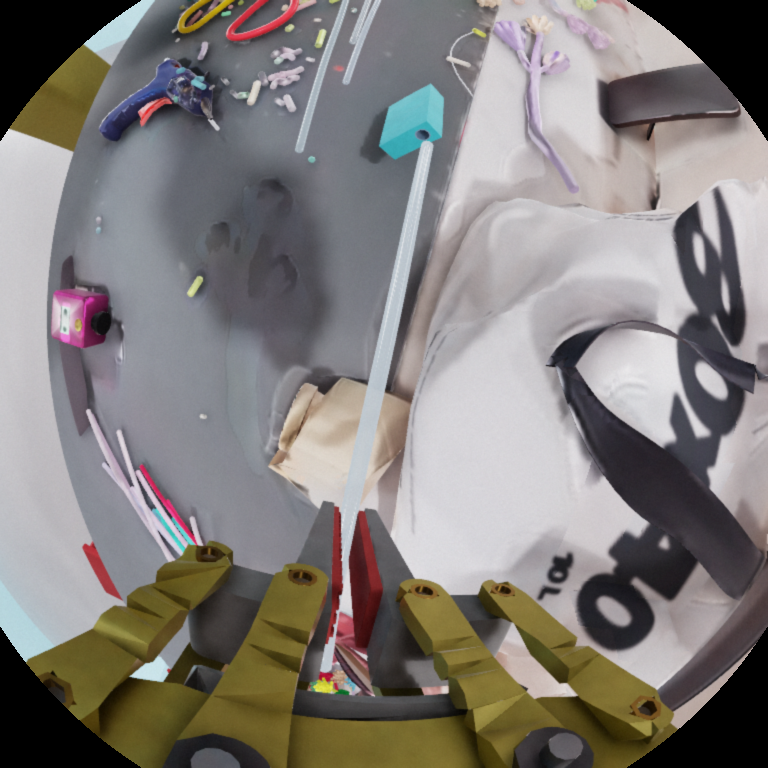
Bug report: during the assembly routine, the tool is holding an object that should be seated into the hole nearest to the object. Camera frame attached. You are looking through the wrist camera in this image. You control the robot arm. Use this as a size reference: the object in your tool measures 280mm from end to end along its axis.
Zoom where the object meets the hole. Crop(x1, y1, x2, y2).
crop(380, 100, 480, 200)
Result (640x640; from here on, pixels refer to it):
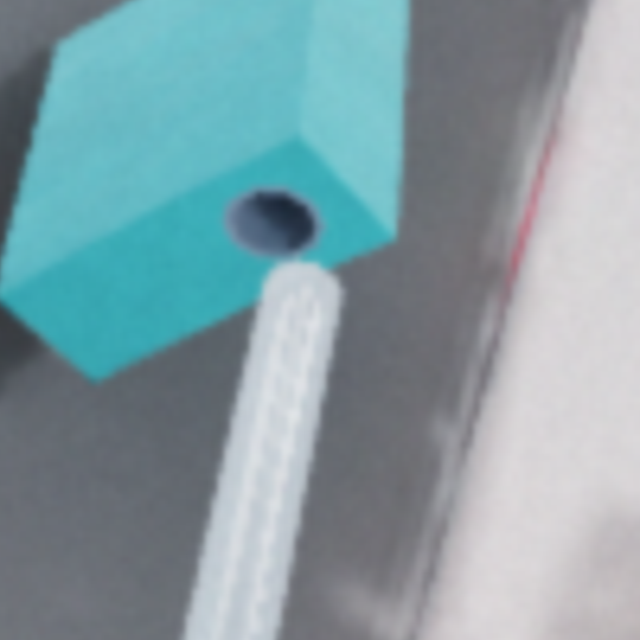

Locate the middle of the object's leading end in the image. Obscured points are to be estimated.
(305, 276)

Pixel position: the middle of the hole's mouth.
(273, 223)

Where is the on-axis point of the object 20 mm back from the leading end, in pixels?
(278, 409)

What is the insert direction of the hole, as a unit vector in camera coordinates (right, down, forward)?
[0.13, -0.98, 0.12]

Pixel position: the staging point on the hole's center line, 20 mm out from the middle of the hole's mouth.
(258, 345)

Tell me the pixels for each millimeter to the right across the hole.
10.6

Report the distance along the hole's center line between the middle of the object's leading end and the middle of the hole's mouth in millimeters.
14.3 mm

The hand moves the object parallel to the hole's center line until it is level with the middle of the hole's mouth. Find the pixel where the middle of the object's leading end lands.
(314, 191)

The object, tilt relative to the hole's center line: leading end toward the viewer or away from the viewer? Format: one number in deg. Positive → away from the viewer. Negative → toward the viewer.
0.7

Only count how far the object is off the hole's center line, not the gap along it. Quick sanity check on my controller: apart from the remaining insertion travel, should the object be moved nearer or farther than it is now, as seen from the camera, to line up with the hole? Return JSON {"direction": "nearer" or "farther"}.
{"direction": "farther"}

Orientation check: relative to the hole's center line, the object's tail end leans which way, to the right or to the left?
Left

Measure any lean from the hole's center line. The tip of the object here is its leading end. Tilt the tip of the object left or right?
Left

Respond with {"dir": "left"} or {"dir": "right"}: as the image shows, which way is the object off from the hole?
{"dir": "right"}
